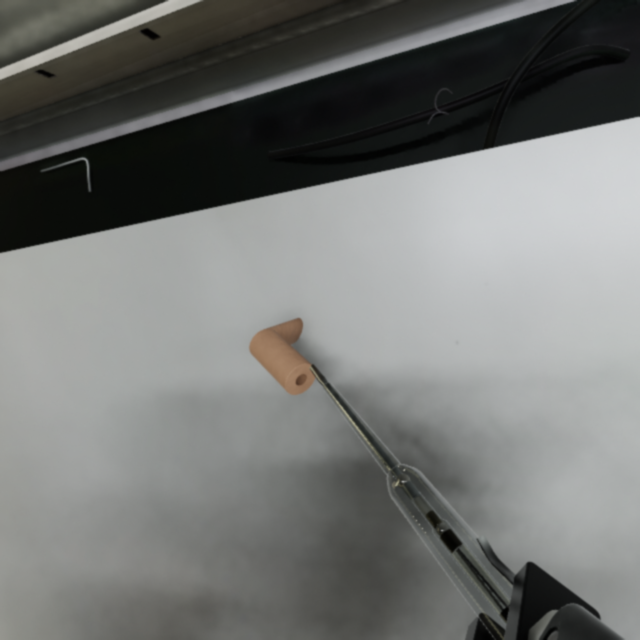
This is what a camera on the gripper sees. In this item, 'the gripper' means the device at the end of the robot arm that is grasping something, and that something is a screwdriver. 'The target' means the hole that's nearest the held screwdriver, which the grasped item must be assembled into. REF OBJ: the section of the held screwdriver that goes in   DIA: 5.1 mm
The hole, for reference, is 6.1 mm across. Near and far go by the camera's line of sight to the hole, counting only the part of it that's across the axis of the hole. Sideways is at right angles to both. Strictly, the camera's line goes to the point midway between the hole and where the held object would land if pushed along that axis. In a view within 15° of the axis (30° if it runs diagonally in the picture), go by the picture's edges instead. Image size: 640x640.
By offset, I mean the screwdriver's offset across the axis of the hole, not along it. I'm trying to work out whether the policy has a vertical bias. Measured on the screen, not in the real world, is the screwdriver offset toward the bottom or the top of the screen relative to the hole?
Top
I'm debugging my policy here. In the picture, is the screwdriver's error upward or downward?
Upward
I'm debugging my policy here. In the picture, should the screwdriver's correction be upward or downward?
Downward
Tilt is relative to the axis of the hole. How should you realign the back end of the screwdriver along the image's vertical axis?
Tilt it up
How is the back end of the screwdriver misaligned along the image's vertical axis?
Tilted down
